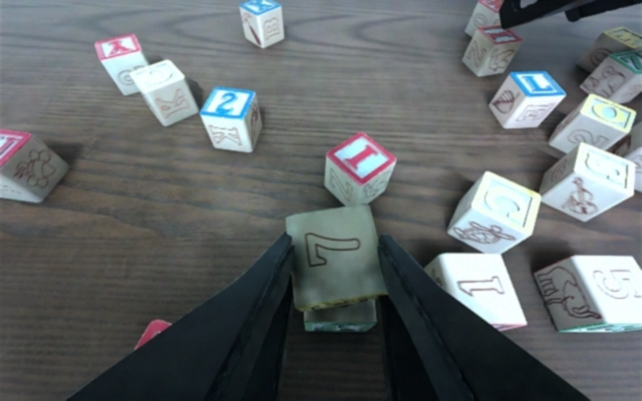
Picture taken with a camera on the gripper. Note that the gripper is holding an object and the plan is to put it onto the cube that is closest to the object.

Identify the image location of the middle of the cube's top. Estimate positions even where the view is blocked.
(340, 284)
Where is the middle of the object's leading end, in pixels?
(332, 268)
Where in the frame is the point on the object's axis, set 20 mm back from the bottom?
(334, 258)
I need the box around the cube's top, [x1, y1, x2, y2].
[304, 250, 377, 323]
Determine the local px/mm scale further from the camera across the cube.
2.3
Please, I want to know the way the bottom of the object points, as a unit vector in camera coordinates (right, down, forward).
[0.01, 0.41, 0.91]
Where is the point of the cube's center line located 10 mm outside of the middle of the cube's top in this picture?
(342, 277)
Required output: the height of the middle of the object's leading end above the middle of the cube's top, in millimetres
4.1
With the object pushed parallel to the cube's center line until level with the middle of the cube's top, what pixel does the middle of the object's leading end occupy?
(332, 271)
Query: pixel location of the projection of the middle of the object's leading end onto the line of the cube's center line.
(340, 281)
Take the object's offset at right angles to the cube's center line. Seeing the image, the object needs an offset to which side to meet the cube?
The right
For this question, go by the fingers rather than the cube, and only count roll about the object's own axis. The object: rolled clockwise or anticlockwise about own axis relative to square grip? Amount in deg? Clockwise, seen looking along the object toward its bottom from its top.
11° anticlockwise
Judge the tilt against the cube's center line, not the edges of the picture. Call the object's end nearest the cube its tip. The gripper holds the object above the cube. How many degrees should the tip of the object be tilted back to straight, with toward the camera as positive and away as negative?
+8°
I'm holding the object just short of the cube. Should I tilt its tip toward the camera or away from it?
Toward the camera.
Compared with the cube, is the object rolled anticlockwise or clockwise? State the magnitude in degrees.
9° anticlockwise
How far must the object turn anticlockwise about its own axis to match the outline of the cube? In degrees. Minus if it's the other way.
-9
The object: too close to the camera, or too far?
Too far
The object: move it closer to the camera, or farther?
Closer
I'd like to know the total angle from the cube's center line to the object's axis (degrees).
8
